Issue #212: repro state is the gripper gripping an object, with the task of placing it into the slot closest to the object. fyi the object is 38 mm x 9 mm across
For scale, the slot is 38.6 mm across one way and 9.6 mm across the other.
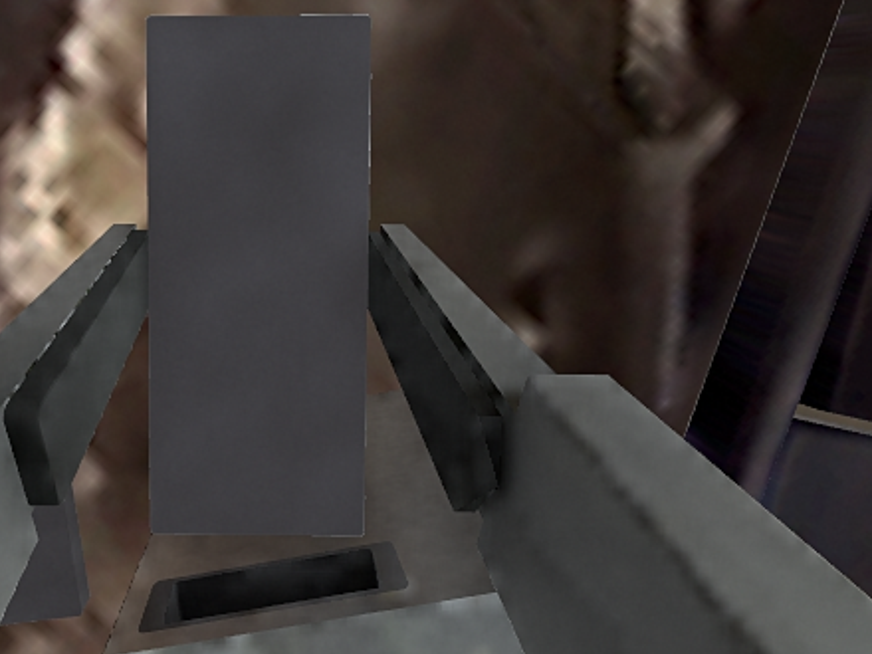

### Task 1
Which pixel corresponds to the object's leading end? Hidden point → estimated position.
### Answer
x=257, y=521
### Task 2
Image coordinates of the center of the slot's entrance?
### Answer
x=271, y=584
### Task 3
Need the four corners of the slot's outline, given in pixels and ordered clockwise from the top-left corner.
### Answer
x=174, y=582, x=370, y=547, x=383, y=587, x=162, y=624
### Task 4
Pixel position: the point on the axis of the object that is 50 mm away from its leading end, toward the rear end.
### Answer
x=257, y=252
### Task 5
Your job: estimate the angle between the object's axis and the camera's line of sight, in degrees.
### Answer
56°
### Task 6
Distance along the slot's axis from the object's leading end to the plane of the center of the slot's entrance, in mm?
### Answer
11 mm
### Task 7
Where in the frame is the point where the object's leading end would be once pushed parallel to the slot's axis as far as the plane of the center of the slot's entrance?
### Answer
x=268, y=577
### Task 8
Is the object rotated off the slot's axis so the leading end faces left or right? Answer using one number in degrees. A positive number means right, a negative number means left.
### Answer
-12
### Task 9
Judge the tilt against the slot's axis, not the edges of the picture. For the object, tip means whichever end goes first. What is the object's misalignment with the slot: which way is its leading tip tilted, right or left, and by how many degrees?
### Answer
Left, 12 degrees
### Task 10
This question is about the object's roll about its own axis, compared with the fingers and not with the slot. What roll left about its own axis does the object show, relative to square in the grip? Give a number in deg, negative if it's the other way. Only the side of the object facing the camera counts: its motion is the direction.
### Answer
0
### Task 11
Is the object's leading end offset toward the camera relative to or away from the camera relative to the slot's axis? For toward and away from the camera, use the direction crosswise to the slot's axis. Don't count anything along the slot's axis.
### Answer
Away
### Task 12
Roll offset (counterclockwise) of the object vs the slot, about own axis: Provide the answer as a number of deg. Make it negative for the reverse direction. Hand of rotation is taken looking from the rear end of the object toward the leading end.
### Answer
1
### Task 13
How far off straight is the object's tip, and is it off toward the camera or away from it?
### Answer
2°, away from the camera
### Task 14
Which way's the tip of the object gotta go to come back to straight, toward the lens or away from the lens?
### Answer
Toward
